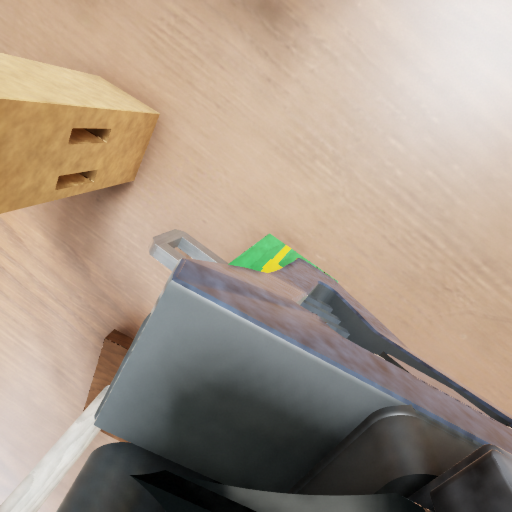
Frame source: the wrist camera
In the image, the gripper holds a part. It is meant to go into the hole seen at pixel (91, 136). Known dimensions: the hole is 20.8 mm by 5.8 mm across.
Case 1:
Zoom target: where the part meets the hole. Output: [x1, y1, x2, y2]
[0, 80, 250, 330]
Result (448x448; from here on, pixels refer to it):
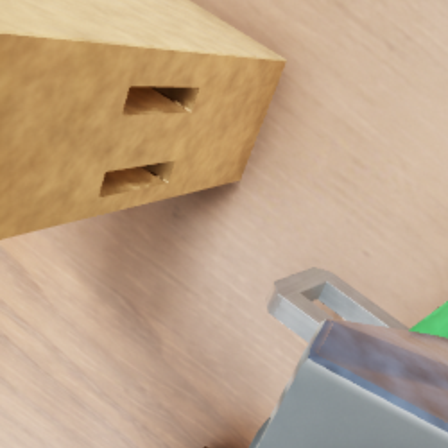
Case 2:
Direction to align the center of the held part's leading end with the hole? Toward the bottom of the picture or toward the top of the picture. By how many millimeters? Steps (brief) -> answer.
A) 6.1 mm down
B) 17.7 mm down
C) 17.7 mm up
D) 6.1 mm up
Leading end at (290,282), hole at (163,100)
Gap along the axis ≈ 38.5 mm
Pushed straight in, it lands at (129,183)
Its miss has a component of 88.5 px toward the bottom of the picture
Scale that way ≈ 5.01 px/mm
Offset = 88.5 / 5.01 = 17.7 mm
Final answer: C
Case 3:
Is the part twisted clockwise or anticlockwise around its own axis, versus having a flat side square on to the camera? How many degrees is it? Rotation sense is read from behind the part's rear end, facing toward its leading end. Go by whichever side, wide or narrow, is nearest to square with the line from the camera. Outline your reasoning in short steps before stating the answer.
Across its leading end, its midline runs from (285,292) to (294,272)
Square to the camera, that would run from (282,292) to (297,272)
So it's rolled about 31° anticlockwise
Final answer: 31 degrees anticlockwise
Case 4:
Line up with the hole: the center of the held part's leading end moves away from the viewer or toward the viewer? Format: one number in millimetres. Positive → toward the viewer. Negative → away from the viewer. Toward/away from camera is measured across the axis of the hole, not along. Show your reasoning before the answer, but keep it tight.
Leading end at (290,282), hole at (163,100)
Gap along the axis ≈ 38.5 mm
Pushed straight in, it lands at (129,183)
Its miss has a component of 15.7 px away from the viewer
Scale that way ≈ 2.95 px/mm
Offset = 15.7 / 2.95 = 5.3 mm
Final answer: 5.3
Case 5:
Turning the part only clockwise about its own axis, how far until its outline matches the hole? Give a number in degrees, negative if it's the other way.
0
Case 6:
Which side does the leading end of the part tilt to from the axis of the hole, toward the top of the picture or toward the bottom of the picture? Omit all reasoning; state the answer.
Up
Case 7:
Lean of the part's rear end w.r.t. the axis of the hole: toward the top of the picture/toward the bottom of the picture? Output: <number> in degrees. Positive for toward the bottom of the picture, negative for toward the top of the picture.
4
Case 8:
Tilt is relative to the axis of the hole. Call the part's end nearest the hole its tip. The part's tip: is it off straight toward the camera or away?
Away, by 6°.
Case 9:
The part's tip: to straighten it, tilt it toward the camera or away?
Toward, by 6°.
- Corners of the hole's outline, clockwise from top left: (129,86), (199,87), (191,112), (121,115)
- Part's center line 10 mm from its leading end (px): (328,310)
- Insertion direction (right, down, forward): [-0.85, -0.52, 0.00]
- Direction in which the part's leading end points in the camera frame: [-0.81, -0.58, 0.11]
